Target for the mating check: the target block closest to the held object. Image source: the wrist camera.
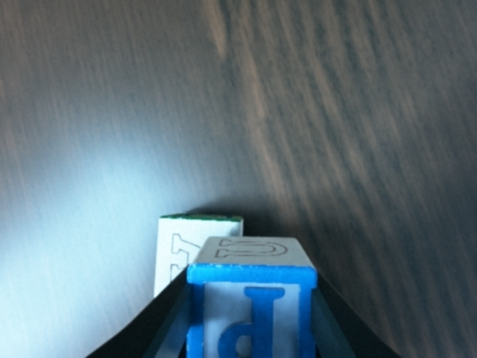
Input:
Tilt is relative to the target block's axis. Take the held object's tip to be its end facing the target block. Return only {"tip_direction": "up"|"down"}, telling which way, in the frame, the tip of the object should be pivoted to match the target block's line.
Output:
{"tip_direction": "down"}
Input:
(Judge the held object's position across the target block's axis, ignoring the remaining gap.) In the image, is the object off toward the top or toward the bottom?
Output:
Bottom
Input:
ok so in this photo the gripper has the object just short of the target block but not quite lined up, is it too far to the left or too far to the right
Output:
too far to the right
